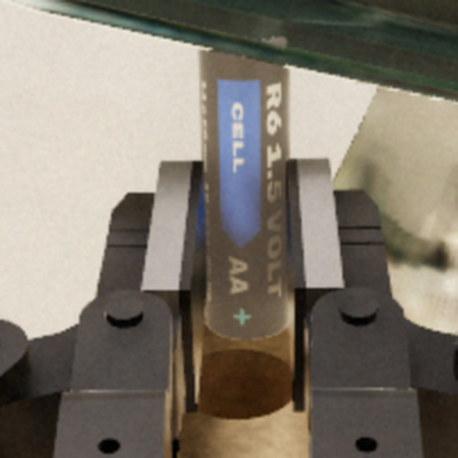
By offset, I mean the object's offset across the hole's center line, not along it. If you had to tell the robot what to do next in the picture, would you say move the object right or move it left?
I'd say move it left.
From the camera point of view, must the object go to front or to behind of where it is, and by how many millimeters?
To front, 8.0 mm
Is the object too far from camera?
Yes
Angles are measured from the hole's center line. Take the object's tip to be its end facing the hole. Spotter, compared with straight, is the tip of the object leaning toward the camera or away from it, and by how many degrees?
Toward the camera, 7°
